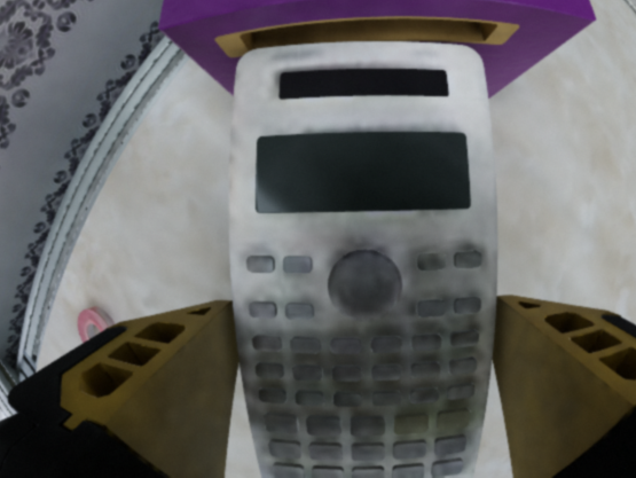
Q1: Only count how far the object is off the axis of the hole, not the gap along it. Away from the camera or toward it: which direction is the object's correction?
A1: Toward the camera.
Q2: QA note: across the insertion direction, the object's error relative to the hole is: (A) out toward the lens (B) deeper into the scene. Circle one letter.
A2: B
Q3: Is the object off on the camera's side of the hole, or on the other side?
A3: the other side
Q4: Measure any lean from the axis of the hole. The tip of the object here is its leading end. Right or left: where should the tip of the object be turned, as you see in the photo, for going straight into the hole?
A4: left
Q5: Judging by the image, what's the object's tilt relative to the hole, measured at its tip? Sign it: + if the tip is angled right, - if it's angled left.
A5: 3°
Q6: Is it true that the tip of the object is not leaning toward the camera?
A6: Yes
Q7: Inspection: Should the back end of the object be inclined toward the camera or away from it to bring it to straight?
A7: The back end should be inclined 5° away from the camera.
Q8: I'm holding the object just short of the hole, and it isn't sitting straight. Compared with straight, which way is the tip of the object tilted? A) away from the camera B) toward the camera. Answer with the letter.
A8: A
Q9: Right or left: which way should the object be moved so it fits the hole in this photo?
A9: right
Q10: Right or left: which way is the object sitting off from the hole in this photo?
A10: left
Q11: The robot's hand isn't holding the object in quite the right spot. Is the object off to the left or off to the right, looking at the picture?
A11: It's off to the left.
